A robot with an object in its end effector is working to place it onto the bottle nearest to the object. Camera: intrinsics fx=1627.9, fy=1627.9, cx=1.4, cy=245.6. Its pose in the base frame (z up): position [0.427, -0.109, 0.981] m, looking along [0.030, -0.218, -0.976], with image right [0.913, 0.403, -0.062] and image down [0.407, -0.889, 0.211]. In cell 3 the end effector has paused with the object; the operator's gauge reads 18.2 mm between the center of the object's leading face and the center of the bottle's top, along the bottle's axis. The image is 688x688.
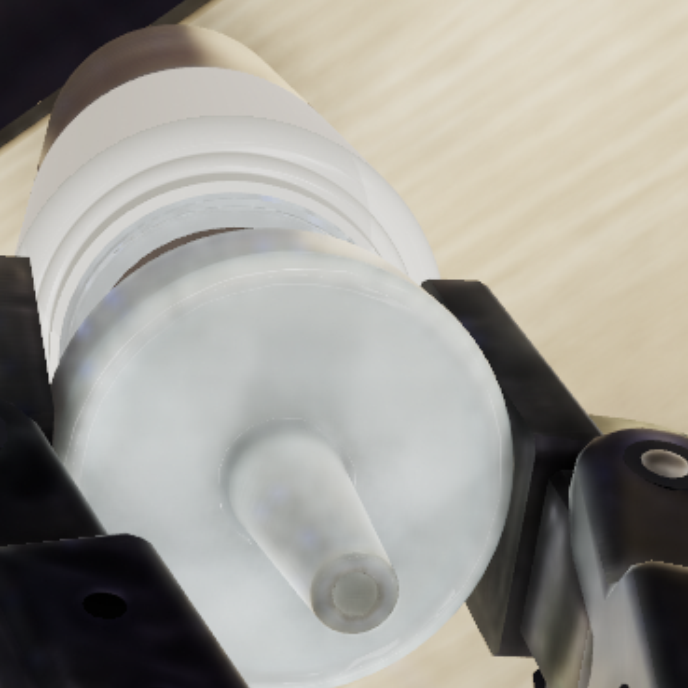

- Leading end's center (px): (260, 443)
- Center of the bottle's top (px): (232, 373)
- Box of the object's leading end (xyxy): [40, 228, 478, 647]
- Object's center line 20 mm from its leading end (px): (311, 523)
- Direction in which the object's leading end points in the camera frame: [-0.05, -0.19, 0.98]
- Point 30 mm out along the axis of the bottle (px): (260, 476)
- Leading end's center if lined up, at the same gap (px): (248, 430)
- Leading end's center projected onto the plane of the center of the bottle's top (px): (243, 384)
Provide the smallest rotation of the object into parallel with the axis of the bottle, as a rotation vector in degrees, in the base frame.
[3, -5, 0]
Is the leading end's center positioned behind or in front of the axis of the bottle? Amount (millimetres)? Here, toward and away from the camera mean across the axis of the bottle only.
1 mm behind
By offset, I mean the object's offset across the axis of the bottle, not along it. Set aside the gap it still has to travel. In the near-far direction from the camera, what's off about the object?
It's too far from the camera.
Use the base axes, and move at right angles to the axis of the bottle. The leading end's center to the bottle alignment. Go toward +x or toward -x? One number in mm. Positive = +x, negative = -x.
-2
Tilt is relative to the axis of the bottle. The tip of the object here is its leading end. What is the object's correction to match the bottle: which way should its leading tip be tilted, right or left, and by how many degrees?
Right, 6 degrees
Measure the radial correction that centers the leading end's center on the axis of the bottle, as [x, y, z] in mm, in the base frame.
[-1.5, 0.6, 0.0]
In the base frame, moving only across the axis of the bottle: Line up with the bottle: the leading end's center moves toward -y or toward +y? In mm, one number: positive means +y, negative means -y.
1
